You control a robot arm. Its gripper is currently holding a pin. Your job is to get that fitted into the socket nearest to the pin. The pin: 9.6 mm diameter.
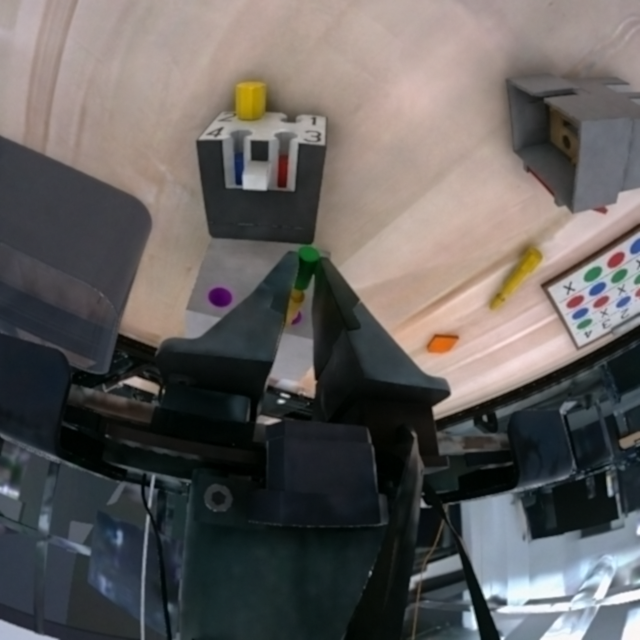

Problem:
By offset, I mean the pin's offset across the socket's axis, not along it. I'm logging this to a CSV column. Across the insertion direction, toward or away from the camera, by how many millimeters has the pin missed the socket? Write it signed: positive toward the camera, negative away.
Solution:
9.2
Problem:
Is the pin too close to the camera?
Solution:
Yes.
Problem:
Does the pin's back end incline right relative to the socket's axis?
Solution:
No
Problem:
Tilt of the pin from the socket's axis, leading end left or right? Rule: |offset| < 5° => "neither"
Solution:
Right
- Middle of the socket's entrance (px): (289, 314)
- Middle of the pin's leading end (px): (286, 326)
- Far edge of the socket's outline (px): (293, 306)
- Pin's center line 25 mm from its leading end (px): (294, 298)
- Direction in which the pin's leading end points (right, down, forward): [-0.25, 0.56, 0.79]
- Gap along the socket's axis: 0.0008 m
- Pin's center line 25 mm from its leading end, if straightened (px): (300, 299)
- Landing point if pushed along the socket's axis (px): (285, 326)
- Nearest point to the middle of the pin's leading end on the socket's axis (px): (290, 313)
